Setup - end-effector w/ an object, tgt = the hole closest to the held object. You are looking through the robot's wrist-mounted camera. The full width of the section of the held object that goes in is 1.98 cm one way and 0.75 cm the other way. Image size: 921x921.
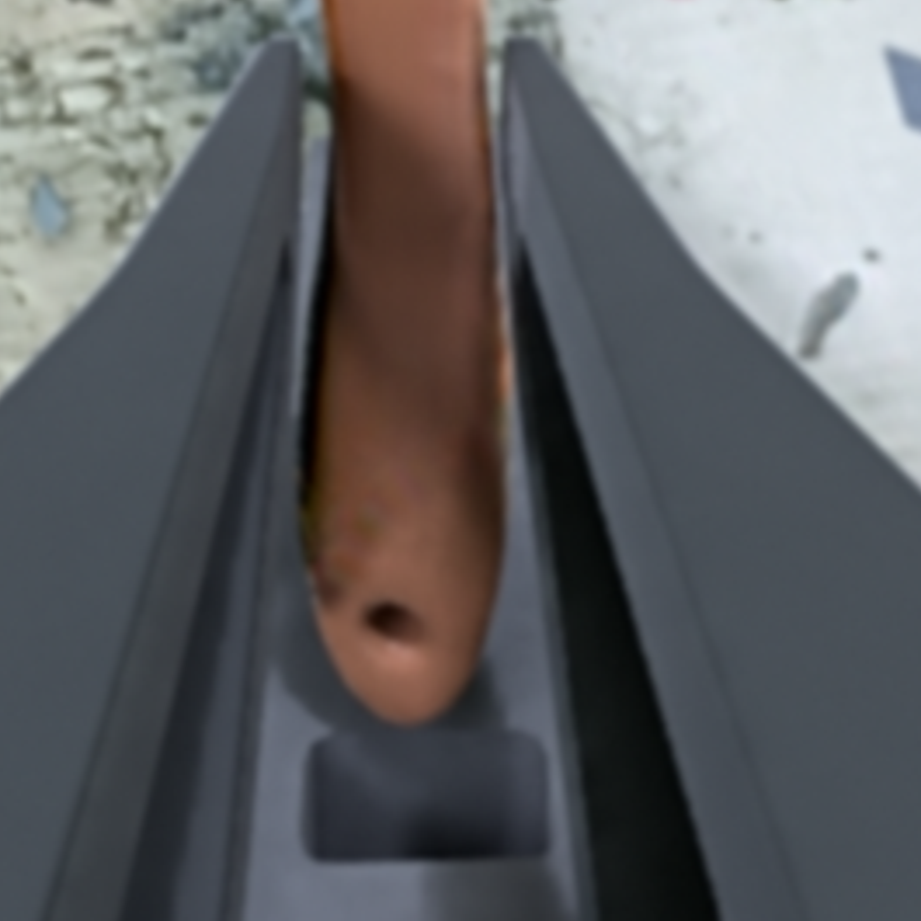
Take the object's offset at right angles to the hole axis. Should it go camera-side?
Yes.
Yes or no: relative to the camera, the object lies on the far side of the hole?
Yes
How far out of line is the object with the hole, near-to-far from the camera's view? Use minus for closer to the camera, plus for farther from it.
+5 mm
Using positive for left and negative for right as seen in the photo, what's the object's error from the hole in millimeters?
+2 mm
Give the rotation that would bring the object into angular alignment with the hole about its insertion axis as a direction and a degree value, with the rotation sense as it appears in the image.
anticlockwise 13 deg
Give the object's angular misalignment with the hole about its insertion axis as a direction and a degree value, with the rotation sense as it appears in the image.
clockwise 13 deg
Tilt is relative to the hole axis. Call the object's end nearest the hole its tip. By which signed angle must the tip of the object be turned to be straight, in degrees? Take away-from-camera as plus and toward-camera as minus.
-10°
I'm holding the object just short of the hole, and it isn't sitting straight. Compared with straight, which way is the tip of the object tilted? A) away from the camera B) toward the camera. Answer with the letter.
A
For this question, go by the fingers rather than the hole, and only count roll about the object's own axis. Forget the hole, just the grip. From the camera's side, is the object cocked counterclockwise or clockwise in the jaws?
clockwise
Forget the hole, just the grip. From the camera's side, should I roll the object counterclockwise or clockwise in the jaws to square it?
counterclockwise
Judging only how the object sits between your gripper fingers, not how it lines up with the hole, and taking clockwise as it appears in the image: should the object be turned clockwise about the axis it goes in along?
No
